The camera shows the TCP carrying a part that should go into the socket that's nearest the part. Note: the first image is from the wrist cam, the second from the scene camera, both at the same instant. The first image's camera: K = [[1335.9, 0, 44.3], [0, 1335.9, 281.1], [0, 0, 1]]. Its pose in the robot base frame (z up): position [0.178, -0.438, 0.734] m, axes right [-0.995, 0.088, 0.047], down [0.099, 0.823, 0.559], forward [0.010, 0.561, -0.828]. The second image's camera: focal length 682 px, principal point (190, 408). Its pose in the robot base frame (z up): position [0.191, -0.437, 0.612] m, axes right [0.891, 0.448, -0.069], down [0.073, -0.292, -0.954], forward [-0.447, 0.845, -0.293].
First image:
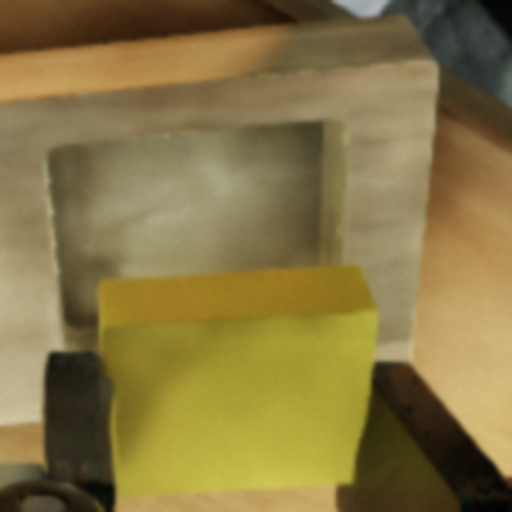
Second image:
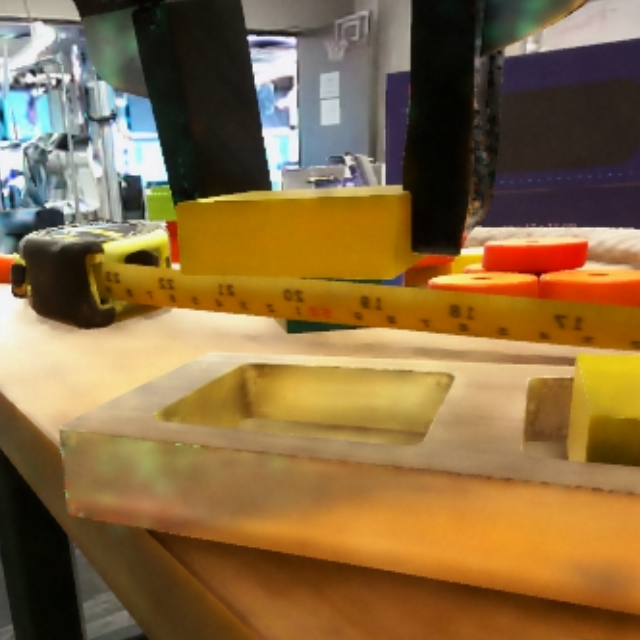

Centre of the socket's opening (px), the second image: (311, 396)
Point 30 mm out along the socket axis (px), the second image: (308, 200)
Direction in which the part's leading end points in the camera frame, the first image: [-0.02, -0.53, 0.85]
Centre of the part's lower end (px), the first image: (225, 358)
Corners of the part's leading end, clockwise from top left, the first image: (93, 278), (359, 261), (347, 432), (102, 447)
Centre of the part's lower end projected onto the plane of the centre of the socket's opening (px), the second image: (313, 392)
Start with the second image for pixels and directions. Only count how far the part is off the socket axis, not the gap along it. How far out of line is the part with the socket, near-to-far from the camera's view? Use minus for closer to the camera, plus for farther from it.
+2 mm
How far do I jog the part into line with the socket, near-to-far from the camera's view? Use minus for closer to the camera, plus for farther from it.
-2 mm
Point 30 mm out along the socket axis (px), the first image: (233, 391)
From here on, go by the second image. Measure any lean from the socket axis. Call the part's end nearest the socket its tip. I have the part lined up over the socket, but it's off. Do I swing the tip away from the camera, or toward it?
Toward the camera.
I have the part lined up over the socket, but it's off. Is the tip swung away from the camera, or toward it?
Away from the camera.
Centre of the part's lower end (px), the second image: (310, 264)
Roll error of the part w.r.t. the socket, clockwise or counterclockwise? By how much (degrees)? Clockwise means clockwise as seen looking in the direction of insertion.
Clockwise, 1 degree
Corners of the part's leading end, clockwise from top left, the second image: (179, 276), (248, 252), (434, 252), (398, 280)
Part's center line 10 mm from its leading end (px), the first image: (236, 406)
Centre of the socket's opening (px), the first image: (197, 254)
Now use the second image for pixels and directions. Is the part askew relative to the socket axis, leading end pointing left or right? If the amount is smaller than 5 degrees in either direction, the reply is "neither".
neither
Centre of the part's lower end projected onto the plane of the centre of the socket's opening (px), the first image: (201, 268)
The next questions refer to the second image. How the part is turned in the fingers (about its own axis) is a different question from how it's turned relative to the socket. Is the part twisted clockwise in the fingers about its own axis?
No
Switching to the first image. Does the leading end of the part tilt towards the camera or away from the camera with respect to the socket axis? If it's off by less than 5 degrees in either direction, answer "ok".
ok
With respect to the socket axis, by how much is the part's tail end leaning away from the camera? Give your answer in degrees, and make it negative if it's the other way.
-2
